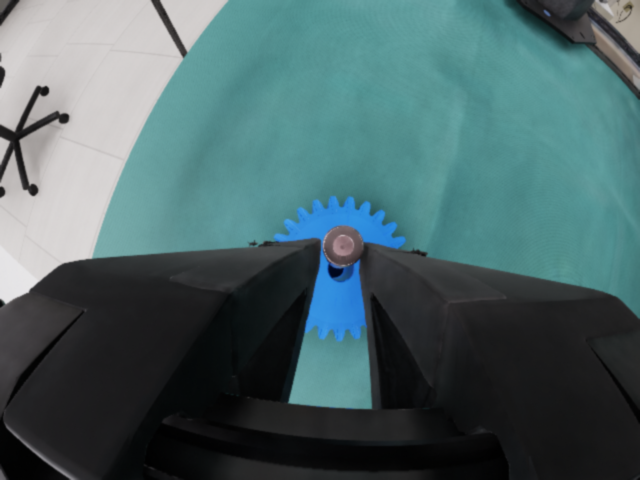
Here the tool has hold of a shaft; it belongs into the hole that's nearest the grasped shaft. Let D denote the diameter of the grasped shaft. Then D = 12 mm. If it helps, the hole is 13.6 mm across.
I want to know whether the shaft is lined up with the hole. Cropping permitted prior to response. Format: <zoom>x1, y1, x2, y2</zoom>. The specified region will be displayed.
<zoom>290, 200, 390, 300</zoom>
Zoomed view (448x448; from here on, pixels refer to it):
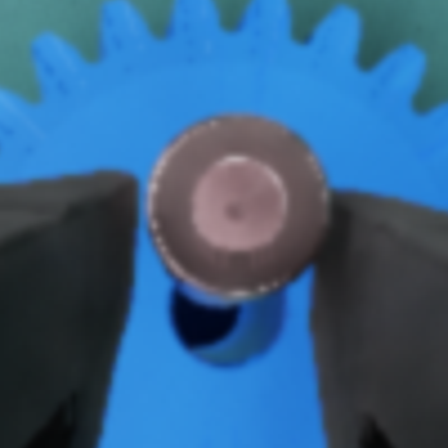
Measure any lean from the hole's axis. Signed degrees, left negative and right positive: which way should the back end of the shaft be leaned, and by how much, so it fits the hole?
+5°
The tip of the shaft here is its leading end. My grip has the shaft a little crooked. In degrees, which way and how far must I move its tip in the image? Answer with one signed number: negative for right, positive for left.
5°
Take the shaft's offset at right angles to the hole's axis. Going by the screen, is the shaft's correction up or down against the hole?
The correction is down on the screen.
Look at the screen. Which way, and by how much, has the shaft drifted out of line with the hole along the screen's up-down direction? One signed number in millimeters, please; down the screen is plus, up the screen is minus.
-6 mm
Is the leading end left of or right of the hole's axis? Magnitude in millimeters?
Left, 4 mm
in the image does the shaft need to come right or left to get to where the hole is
right
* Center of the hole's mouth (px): x=228, y=307
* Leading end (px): x=221, y=247
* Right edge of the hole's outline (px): x=284, y=307
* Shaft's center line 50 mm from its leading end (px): x=238, y=205
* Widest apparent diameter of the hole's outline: 112 px
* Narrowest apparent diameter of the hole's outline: 110 px
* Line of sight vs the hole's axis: 6°
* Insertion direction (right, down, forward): [-0.04, 0.09, 1.00]
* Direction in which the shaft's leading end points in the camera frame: [0.04, 0.10, 0.99]
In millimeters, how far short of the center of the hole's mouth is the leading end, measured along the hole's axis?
Unclear when looking along the axis: roughly 21 to 38 mm. A side view would settle it.
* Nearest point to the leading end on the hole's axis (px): x=257, y=310
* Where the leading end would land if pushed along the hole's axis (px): x=198, y=255
